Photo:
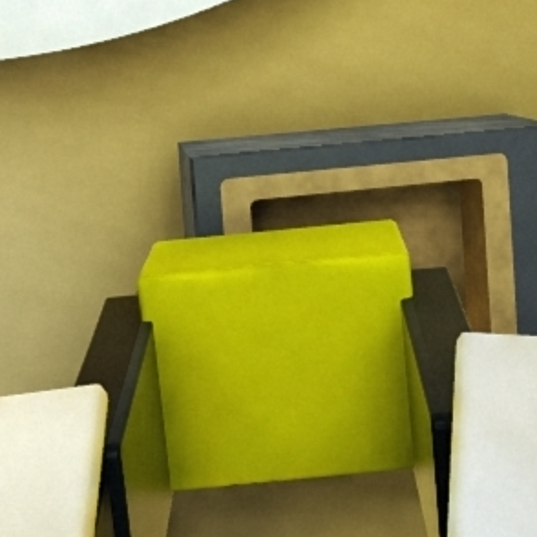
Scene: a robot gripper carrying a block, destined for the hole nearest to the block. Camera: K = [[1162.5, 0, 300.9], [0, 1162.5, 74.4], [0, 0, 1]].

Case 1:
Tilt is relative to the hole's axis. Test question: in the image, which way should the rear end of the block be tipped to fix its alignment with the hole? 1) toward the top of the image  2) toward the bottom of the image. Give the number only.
1
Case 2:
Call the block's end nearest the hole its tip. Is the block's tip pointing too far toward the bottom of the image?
No
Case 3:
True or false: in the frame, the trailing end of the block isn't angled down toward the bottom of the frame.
False
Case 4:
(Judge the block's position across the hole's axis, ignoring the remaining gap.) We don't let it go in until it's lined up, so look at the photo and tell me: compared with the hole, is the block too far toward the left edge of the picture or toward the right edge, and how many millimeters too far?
Toward the left edge, 13 mm
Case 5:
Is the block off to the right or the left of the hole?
It's off to the left.
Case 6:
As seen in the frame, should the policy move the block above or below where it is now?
Above
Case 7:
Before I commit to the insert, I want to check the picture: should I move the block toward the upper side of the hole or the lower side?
Move it toward the upper side in the picture.
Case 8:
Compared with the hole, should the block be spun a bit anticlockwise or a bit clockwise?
clockwise
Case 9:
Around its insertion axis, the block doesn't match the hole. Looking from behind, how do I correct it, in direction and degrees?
Clockwise by 2°
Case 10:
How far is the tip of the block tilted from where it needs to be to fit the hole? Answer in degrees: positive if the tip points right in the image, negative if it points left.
+10°
